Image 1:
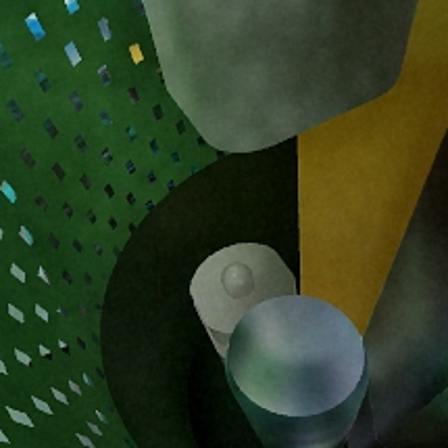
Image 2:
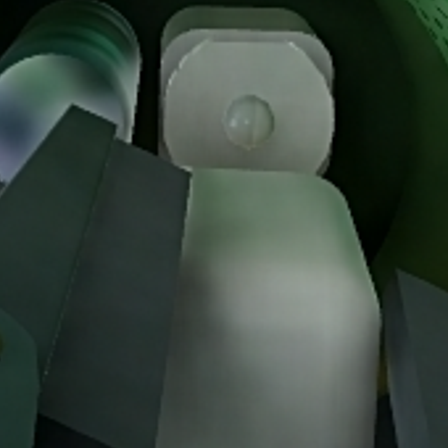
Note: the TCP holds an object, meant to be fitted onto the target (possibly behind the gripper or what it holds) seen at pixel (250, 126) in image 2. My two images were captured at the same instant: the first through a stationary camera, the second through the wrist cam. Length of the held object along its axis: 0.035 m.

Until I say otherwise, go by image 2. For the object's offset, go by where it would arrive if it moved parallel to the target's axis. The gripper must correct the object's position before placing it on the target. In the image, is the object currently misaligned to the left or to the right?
To the left

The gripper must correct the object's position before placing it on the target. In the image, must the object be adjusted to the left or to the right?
To the right

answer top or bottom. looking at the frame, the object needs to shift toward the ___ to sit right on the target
top

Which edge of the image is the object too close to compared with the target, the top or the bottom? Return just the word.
bottom

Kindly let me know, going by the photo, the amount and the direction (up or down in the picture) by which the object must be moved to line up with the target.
Up, 9.1 mm

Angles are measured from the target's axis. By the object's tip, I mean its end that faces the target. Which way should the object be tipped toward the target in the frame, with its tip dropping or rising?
dropping

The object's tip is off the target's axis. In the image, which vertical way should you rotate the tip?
Down
